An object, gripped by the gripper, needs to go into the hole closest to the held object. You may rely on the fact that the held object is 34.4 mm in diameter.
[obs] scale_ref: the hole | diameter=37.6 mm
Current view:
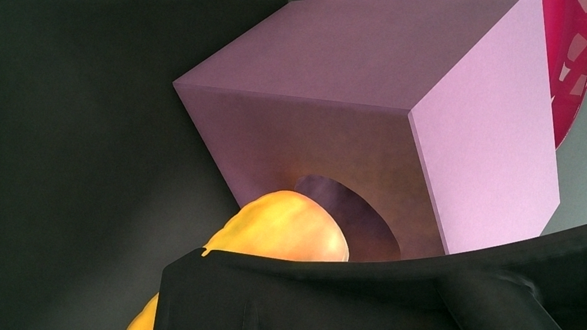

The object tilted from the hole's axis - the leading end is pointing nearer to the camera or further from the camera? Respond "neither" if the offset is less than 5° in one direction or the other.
Nearer
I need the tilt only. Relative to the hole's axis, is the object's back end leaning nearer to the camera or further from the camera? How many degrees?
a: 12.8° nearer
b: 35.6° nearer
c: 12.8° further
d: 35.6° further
c
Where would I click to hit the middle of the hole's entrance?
(344, 226)
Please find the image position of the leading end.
(324, 212)
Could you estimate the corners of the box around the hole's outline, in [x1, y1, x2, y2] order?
[293, 174, 400, 275]
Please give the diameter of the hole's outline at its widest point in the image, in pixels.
134
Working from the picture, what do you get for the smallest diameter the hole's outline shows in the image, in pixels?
60
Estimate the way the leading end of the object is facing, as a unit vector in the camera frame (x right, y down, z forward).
[0.69, -0.67, 0.26]
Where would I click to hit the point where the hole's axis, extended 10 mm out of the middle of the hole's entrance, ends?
(322, 250)
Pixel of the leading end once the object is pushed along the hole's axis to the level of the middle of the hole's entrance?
(328, 208)
